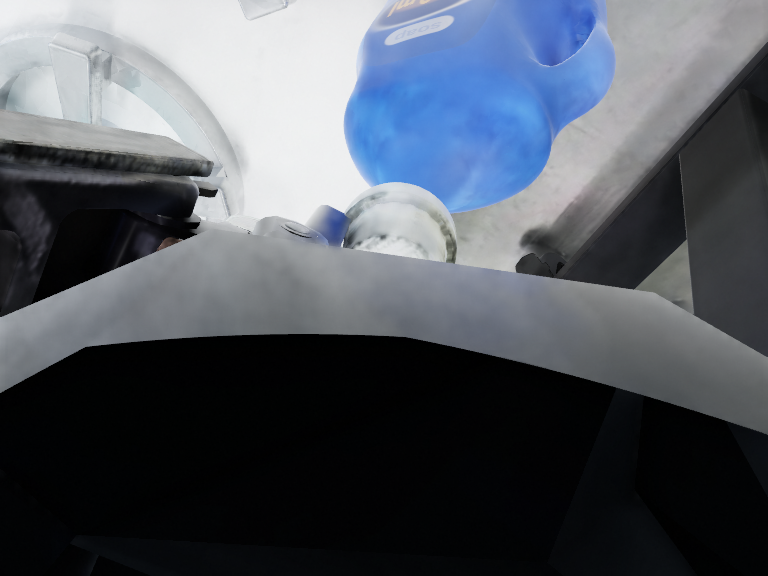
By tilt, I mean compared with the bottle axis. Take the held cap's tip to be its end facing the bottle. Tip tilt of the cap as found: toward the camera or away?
As found, the tip is tilted 20° away from the camera.
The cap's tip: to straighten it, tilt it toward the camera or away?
Toward, by 20°.
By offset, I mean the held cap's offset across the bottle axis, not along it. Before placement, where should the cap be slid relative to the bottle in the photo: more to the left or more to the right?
It should be slid more to the right.
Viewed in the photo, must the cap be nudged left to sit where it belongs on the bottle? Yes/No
No
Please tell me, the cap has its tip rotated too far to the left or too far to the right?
Too far to the left.
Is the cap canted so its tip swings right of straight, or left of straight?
Left
